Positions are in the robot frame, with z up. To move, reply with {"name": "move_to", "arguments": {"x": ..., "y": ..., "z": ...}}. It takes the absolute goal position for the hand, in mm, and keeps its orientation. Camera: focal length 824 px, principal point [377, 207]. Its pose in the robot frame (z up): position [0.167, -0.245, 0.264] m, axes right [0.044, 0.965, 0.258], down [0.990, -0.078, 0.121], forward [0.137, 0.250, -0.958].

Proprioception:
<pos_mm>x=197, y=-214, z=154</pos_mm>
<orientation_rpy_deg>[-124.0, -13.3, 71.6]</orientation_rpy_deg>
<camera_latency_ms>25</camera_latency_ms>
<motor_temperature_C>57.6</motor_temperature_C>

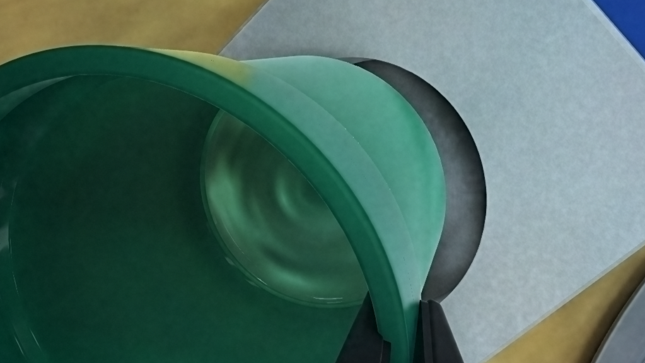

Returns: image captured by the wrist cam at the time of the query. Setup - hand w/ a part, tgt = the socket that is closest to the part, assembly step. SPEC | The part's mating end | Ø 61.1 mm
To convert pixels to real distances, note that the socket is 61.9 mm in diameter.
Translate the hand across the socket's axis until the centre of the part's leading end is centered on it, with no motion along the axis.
{"name": "move_to", "arguments": {"x": 200, "y": -209, "z": 157}}
